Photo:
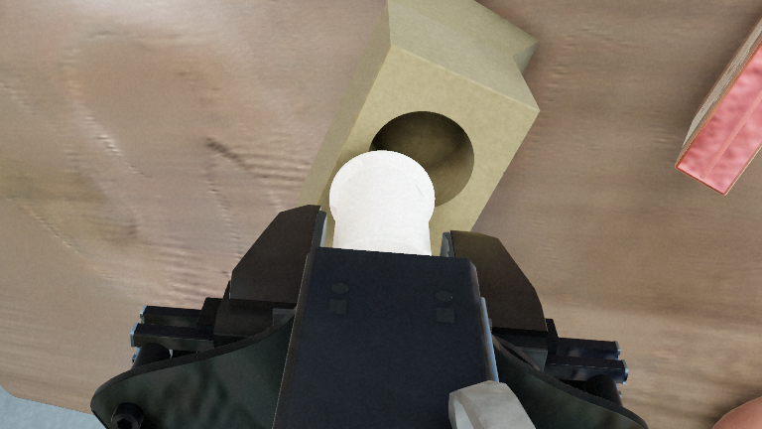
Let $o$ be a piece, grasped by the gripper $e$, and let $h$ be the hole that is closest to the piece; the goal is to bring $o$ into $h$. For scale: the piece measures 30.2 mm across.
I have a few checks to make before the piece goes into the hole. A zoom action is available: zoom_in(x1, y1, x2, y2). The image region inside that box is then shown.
zoom_in(200, 30, 540, 370)
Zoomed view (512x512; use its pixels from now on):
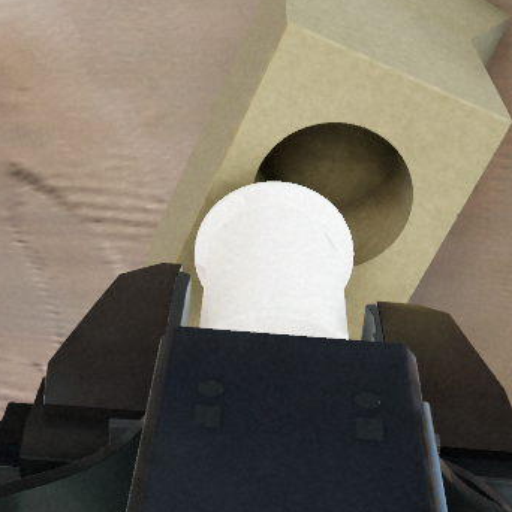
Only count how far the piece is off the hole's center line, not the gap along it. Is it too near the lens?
No
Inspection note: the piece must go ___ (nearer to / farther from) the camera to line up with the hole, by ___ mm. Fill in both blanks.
Nearer to, 8.7 mm
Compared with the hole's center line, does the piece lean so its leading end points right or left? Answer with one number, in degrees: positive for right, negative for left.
1
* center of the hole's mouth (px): (332, 198)
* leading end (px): (274, 253)
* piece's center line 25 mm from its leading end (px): (273, 318)
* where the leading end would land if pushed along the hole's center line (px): (273, 243)
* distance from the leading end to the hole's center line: 14.7 mm
